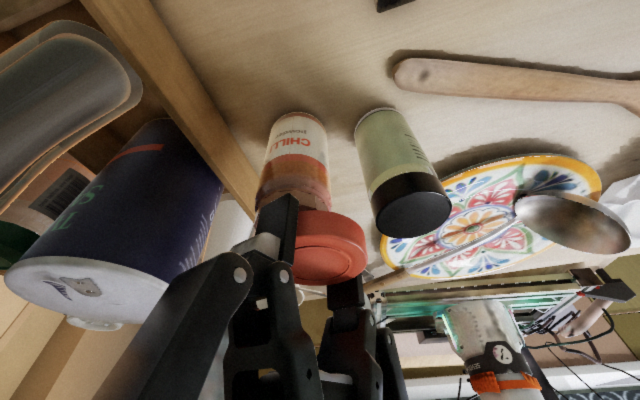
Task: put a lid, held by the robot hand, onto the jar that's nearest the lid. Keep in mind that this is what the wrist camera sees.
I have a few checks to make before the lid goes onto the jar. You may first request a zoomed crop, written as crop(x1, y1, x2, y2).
crop(230, 100, 450, 320)
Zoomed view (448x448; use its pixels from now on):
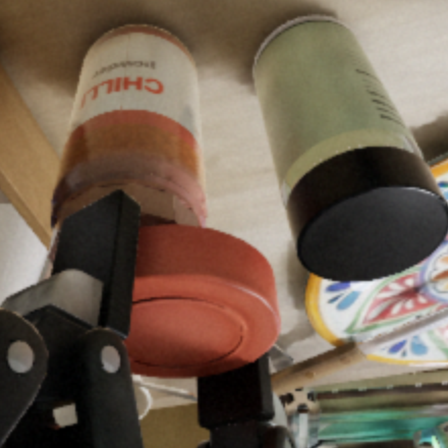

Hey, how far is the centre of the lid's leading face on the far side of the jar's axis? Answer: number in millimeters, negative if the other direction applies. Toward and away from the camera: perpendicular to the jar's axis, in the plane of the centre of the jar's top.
-12.3

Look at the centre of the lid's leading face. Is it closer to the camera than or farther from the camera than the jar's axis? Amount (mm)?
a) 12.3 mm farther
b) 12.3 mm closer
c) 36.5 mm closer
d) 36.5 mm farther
b

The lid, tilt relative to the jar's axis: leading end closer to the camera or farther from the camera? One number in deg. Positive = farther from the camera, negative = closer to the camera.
-1

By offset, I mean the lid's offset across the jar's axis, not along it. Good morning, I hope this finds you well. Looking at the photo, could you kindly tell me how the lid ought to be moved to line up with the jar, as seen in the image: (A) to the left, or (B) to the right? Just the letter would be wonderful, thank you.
A
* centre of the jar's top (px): (126, 261)
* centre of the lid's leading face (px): (174, 287)
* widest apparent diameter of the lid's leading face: 199 px
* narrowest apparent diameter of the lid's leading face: 111 px
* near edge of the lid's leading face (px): (180, 223)
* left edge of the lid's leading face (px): (74, 284)
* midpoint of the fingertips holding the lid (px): (173, 252)
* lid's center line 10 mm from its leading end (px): (174, 319)
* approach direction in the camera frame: [-0.03, -0.72, 0.69]
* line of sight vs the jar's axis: 53°
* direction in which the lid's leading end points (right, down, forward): [0.00, -0.74, 0.68]
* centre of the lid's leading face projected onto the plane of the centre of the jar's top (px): (173, 237)
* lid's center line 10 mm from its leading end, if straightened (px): (175, 319)
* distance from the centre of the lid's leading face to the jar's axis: 19.0 mm
